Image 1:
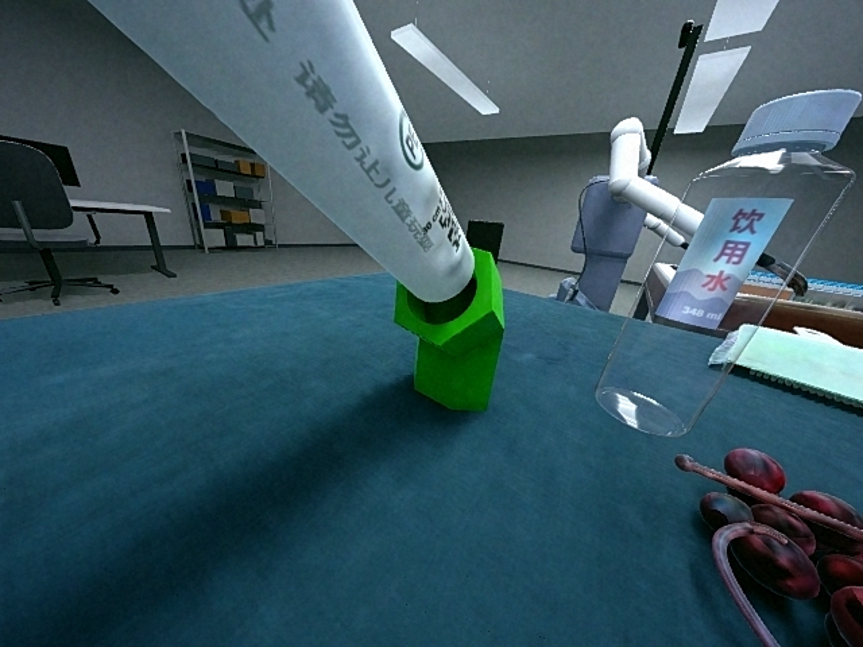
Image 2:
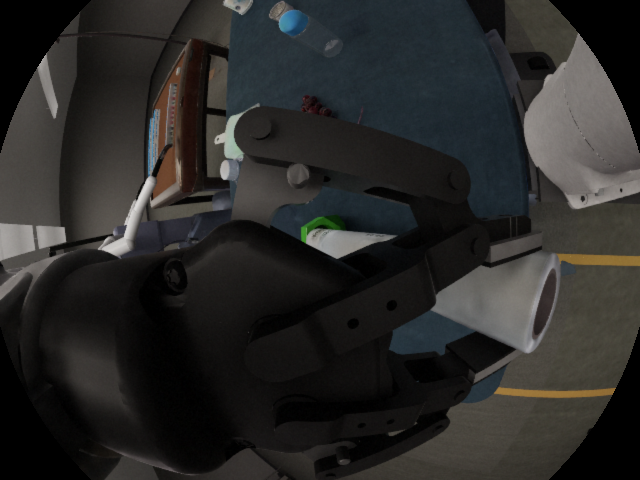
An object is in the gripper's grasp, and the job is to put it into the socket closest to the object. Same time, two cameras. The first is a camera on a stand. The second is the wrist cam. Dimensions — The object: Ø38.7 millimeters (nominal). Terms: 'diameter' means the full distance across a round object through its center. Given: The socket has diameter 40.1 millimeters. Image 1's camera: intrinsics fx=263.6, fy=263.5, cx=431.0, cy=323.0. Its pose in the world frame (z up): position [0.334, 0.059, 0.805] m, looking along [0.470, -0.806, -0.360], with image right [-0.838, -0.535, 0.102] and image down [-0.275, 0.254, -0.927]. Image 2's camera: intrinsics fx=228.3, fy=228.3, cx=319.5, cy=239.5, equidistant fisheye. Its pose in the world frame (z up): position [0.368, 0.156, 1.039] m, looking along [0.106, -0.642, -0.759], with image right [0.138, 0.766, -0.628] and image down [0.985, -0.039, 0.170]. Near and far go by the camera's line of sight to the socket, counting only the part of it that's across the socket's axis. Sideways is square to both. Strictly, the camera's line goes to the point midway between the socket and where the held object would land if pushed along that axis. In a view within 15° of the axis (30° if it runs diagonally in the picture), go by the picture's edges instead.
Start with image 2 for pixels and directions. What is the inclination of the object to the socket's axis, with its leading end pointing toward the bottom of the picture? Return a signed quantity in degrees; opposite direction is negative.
-0.8
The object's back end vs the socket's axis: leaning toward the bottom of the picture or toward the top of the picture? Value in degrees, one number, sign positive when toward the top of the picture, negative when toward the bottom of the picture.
-0.8
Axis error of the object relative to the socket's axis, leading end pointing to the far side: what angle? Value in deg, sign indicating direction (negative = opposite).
+0.7
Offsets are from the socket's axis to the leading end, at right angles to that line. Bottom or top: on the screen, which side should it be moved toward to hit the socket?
top
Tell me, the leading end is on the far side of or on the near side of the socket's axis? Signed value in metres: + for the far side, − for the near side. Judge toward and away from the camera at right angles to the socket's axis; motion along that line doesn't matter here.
-0.0079
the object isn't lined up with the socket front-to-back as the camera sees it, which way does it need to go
back, away from the camera
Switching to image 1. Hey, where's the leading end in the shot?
(439, 270)
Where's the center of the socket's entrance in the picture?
(440, 288)
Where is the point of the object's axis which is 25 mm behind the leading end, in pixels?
(420, 243)
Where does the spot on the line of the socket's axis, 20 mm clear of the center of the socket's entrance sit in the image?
(424, 270)
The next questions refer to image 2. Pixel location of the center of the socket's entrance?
(324, 237)
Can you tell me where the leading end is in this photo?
(318, 241)
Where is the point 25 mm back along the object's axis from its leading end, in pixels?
(323, 242)
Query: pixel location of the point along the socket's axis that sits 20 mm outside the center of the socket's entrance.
(328, 238)
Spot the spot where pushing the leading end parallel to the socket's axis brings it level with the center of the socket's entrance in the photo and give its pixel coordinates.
(318, 241)
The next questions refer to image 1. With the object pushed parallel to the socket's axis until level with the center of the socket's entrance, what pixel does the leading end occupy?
(440, 270)
